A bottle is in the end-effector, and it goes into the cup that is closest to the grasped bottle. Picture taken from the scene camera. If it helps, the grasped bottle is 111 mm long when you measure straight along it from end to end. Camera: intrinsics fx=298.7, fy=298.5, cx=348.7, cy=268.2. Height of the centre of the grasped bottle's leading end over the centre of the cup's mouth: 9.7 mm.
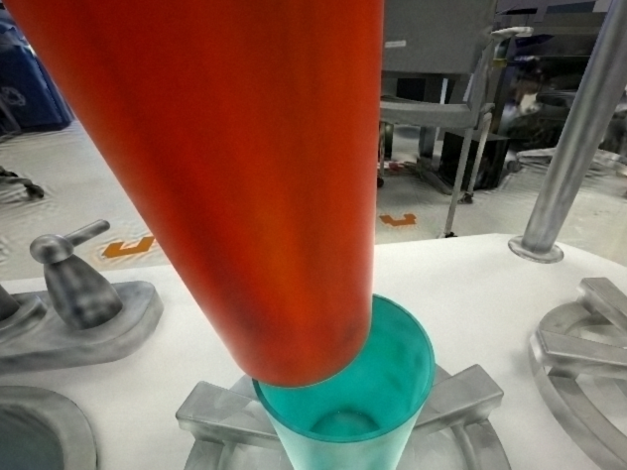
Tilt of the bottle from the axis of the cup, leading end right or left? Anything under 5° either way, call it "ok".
ok

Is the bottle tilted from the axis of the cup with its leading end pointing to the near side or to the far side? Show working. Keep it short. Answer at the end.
If it were straight, the bottle would be seen about 45° from end-on
It's seen about 33° from end-on
Its top leans 45 - 33 = 12° to the near side, so its leading end points to the far side
So: far side

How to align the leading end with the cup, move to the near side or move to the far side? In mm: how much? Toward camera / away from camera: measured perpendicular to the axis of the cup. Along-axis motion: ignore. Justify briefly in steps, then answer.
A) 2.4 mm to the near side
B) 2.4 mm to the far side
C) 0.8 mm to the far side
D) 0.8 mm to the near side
Leading end at [300, 319], cup at [343, 347]
Gap along the axis ≈ 9.7 mm
Pushed straight in, it lands at [304, 344]
Its miss has a component of 6.9 px to the far side
Scale that way ≈ 2.9 px/mm
Offset = 6.9 / 2.9 = 2.4 mm
So: A
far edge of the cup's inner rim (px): [335, 292]
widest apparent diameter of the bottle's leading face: 145 px
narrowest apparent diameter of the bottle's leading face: 120 px
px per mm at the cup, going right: 3.7
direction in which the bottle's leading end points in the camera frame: [0.02, 0.66, 0.75]
